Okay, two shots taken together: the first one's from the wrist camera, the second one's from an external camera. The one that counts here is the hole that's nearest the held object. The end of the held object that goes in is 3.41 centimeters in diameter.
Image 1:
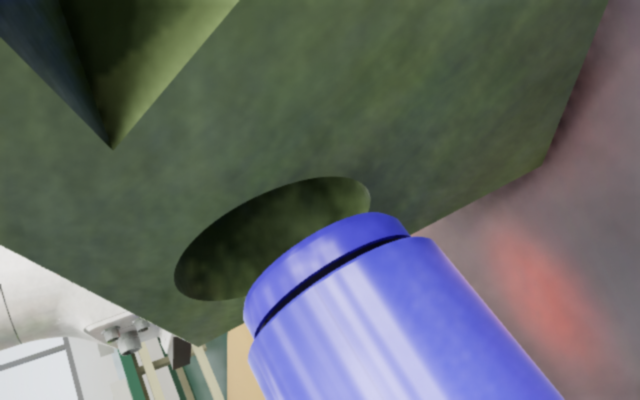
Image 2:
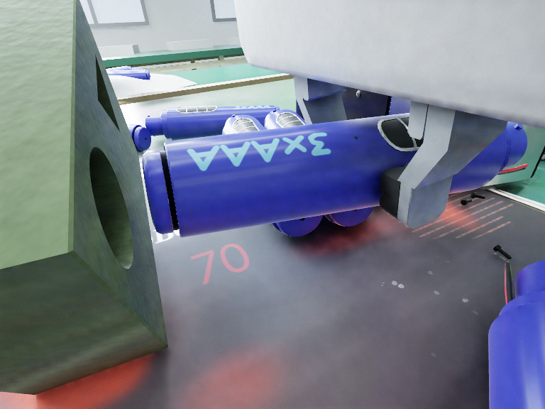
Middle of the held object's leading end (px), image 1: (316, 261)
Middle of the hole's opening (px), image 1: (277, 244)
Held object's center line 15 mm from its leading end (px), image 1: (370, 345)
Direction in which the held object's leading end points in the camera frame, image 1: [-0.51, -0.75, 0.42]
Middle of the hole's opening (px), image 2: (114, 208)
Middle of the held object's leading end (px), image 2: (146, 194)
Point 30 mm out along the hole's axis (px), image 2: (215, 186)
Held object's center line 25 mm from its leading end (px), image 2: (222, 183)
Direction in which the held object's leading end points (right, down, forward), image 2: [-0.93, 0.16, -0.34]
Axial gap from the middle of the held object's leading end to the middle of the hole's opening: 8.7 mm
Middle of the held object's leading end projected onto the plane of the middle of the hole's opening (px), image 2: (118, 200)
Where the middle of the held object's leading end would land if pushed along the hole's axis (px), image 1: (293, 216)

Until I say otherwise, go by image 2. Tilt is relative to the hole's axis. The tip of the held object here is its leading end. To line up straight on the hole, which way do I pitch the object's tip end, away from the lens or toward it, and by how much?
Away from the lens, 3.1°

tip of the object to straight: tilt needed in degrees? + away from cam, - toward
+3.1°

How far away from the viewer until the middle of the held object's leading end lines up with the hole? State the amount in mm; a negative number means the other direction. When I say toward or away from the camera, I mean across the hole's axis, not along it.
-7.8

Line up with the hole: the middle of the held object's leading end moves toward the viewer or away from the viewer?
Toward

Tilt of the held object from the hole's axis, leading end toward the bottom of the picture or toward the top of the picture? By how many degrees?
4.0° up

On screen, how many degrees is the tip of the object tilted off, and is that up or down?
4.0°, up

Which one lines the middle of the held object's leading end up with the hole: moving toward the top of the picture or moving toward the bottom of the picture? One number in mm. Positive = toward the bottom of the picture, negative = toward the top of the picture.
2.2

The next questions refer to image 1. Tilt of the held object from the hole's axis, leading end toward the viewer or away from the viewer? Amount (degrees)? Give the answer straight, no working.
1.0° toward
